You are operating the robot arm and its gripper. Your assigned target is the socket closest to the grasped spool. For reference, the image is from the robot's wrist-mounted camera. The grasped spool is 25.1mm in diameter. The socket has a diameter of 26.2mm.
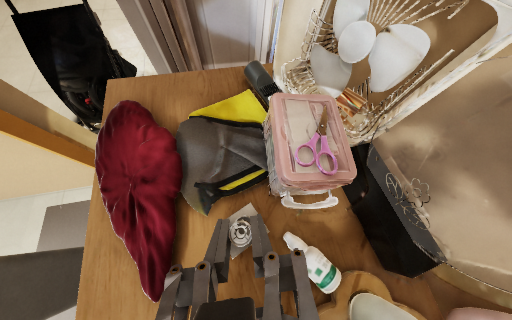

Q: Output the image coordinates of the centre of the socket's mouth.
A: x=244, y=226
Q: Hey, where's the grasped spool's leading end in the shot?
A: x=242, y=230
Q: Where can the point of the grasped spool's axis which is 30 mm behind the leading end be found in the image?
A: x=240, y=233
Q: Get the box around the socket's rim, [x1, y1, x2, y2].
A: [233, 215, 255, 238]
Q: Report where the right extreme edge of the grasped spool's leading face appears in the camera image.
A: x=252, y=230
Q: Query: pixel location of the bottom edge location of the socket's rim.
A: x=244, y=238
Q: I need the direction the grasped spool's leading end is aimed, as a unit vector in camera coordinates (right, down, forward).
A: [-0.03, 0.31, 0.95]
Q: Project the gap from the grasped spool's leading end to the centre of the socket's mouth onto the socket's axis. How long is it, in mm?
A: Can't tell exactly from nearly end-on: about 0 to 21 mm. A look from the side would settle it.
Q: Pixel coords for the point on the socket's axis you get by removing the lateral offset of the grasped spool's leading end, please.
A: x=244, y=226
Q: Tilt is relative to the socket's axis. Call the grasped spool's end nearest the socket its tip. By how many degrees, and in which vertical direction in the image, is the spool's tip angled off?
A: 3.8° up
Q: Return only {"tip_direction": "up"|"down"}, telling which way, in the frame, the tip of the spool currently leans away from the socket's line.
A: {"tip_direction": "up"}
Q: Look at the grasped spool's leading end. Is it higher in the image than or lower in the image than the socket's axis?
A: lower
